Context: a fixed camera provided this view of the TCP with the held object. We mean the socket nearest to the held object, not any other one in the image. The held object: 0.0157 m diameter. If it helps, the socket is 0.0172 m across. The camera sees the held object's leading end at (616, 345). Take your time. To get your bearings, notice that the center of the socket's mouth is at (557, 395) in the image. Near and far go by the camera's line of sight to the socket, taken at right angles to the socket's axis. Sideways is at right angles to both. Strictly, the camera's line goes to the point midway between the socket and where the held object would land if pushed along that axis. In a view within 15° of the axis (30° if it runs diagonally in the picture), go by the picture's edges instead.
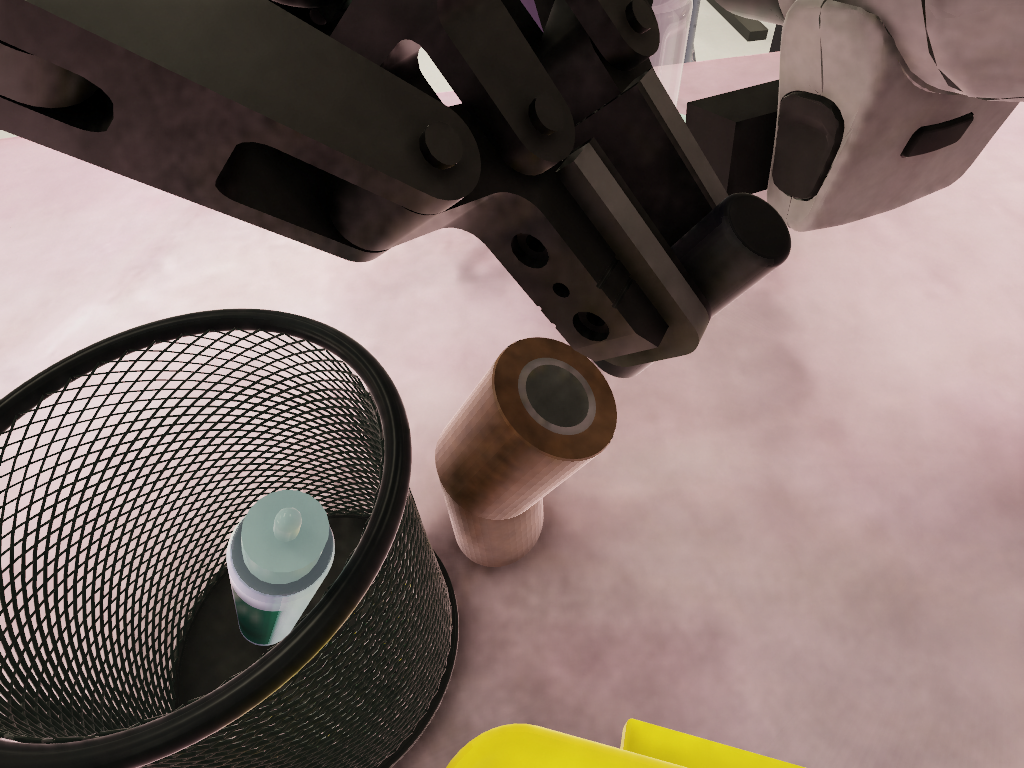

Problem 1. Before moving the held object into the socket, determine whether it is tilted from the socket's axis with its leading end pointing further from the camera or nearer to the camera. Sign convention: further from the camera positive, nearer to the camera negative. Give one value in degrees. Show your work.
If it were straight, the held object would be seen about 50° from end-on
It's seen about 41° from end-on
Its rear end leans 50 - 41 = 9° nearer to the camera, so its leading end points further from the camera
=> +9
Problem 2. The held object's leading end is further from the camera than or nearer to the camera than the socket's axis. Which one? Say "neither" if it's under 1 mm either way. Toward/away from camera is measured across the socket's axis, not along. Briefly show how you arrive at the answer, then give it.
Leading end at (616, 345), socket at (557, 395)
Gap along the axis ≈ 21.4 mm
Pushed straight in, it lands at (568, 393)
Its miss has a component of 8.6 px further from the camera
Scale that way ≈ 3.02 px/mm
Offset = 8.6 / 3.02 = 2.8 mm
=> Further
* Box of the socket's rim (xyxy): [525, 364, 588, 427]
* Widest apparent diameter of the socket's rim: 71 px
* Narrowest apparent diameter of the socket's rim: 52 px
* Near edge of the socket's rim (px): (538, 414)
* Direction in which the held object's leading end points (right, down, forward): [-0.36, 0.37, 0.86]
